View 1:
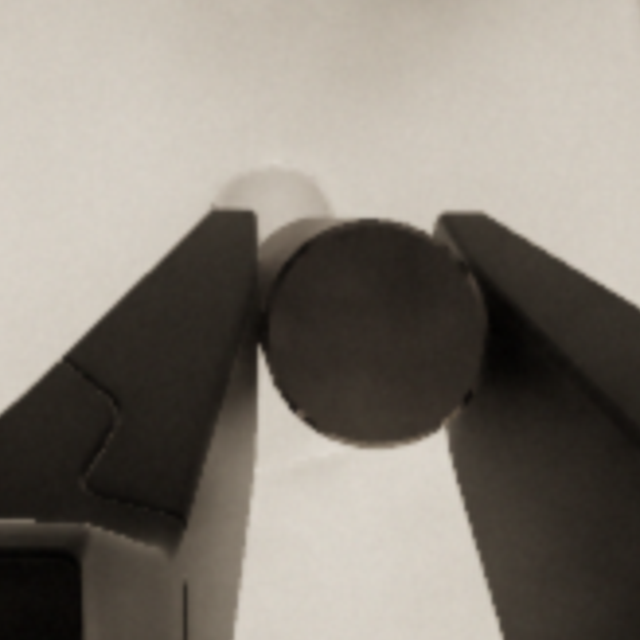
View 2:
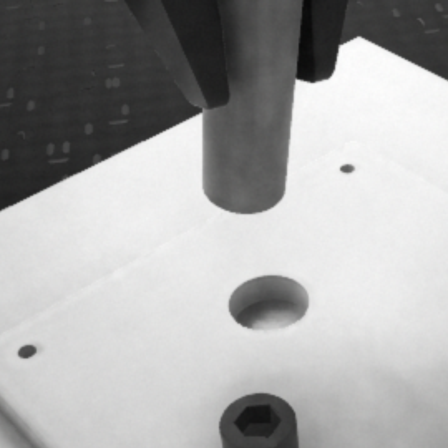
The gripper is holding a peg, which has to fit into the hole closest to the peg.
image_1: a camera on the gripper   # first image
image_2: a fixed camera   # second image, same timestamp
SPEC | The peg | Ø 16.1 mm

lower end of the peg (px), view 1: (318, 290)
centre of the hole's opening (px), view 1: (272, 226)
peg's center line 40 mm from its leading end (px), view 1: (361, 322)
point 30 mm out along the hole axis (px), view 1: (302, 272)
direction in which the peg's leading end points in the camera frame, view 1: [0.01, 0.10, 0.99]
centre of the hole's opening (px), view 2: (268, 301)
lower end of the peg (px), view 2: (244, 186)
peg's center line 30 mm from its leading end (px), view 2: (250, 57)
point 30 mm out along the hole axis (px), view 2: (256, 189)
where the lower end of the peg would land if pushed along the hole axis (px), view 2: (257, 299)
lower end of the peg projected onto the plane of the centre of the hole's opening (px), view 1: (284, 241)
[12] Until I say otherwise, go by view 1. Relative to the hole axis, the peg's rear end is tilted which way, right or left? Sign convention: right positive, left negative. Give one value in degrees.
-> -4
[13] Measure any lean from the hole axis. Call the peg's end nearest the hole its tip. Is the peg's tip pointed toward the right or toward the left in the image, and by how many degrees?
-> Toward the right, 4°
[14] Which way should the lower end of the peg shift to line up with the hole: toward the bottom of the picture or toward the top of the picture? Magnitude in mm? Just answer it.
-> up, 2.0 mm
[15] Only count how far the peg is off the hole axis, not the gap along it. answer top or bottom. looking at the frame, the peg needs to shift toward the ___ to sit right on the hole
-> top
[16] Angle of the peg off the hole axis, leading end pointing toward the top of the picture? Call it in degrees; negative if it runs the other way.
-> -9
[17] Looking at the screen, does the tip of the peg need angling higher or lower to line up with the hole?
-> Higher
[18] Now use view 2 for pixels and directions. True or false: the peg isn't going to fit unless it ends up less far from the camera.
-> True
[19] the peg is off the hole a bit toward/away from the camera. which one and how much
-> away, 1.2 mm
